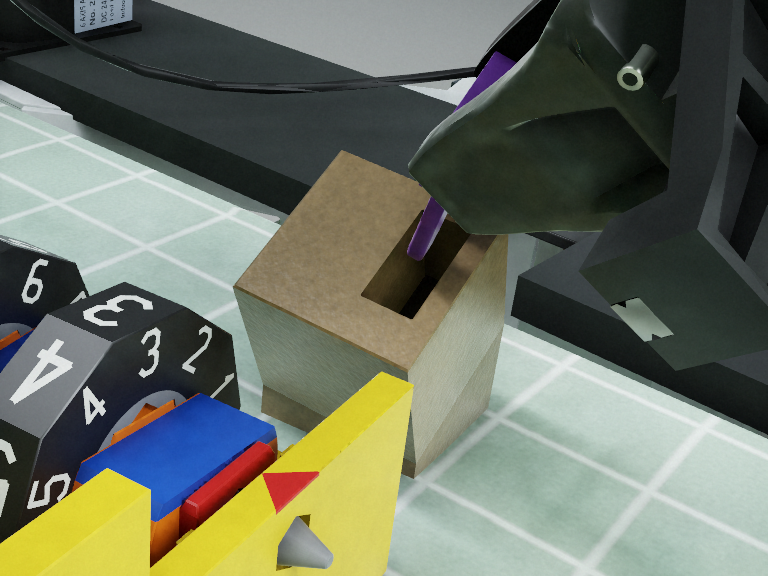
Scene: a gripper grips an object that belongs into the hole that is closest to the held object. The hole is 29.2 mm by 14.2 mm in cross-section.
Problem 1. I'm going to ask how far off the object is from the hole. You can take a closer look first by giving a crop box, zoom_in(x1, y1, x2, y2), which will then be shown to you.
zoom_in(330, 100, 640, 410)
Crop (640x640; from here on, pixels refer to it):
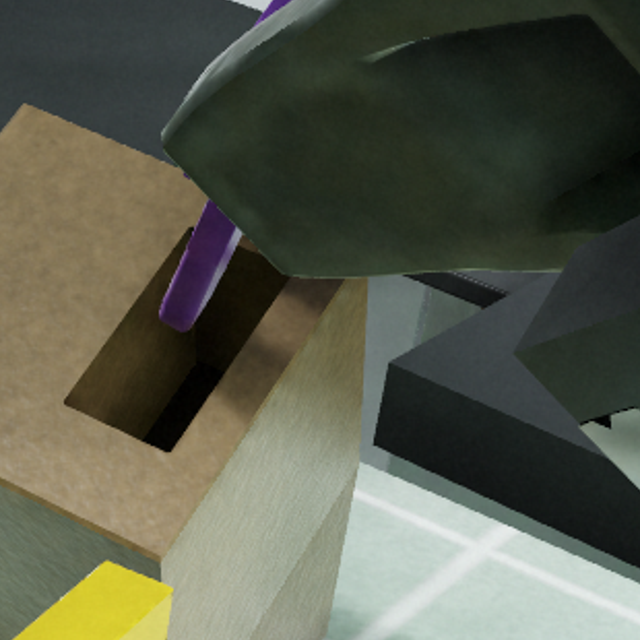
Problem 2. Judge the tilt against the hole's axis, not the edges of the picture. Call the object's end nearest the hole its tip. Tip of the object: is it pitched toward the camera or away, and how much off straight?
Away, 4.2°
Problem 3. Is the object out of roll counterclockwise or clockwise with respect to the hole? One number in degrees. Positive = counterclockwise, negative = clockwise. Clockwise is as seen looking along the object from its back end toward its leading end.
+3.1
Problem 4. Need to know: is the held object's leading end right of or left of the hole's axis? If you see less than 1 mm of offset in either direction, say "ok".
Right
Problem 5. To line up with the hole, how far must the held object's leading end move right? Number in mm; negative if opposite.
-4.4
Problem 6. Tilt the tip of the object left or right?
Right
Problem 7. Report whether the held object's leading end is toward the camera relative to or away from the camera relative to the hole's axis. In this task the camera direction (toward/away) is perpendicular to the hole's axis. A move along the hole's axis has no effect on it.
Away
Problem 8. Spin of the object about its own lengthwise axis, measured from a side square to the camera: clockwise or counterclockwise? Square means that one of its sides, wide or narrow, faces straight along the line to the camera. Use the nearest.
Clockwise
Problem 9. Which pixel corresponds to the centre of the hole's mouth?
[180, 335]
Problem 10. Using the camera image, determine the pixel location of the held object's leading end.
[214, 259]
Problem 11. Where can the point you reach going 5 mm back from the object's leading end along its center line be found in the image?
[225, 236]
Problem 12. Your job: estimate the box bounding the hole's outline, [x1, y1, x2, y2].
[61, 224, 295, 454]
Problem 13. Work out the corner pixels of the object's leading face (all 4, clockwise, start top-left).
[244, 183], [273, 200], [183, 340], [153, 322]
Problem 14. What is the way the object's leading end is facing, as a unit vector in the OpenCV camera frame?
[-0.22, 0.49, 0.84]
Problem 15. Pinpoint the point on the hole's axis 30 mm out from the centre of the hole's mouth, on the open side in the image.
[169, 168]
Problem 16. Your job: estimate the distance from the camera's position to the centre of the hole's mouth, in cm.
26.3 cm
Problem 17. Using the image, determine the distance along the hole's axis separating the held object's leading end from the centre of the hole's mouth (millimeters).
3.3 mm
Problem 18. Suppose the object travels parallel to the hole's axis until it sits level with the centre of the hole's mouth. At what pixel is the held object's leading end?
[215, 276]
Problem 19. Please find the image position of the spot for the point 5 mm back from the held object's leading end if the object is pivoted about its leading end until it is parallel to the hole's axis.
[213, 233]
